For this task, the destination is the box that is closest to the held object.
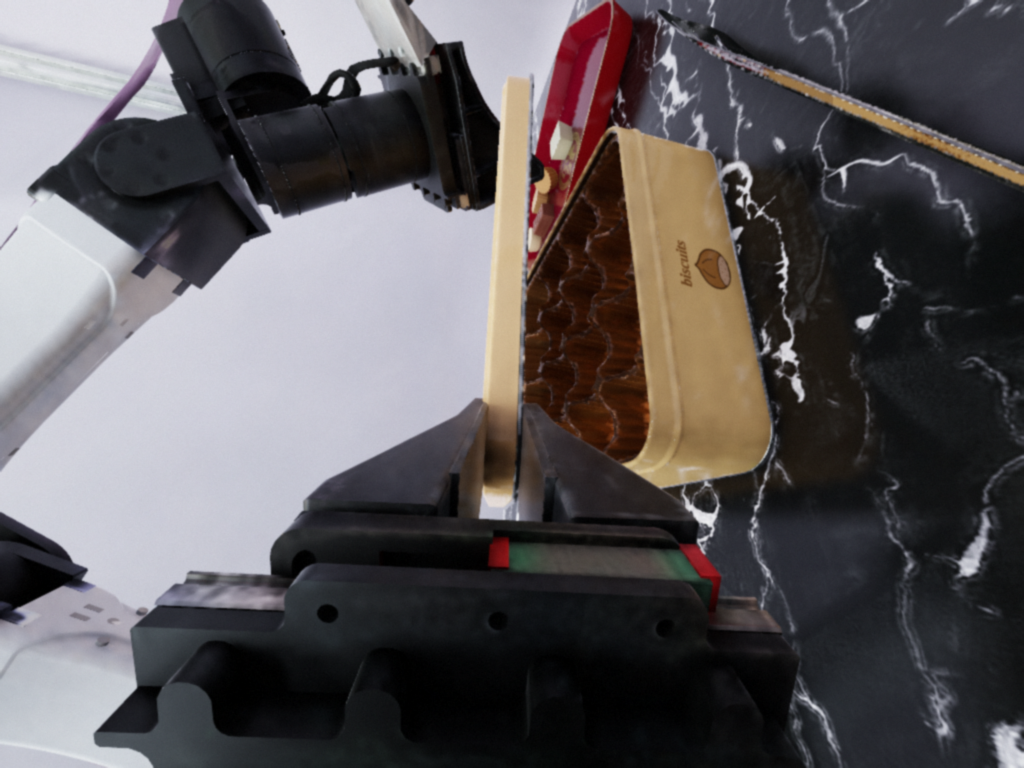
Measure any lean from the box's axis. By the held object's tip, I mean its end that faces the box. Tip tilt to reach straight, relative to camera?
12.8° away from the camera.

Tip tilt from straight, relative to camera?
12.8° toward the camera.

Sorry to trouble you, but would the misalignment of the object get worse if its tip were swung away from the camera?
No

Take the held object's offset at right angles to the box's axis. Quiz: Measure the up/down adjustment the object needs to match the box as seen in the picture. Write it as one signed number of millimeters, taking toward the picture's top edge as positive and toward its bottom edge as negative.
+1.8 mm

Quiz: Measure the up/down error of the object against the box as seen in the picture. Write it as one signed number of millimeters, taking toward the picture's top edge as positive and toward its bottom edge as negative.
-1.8 mm

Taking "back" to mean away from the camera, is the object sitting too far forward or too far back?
too far forward

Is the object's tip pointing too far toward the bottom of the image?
No

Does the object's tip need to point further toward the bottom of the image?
Yes

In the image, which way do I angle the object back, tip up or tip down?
Tip down
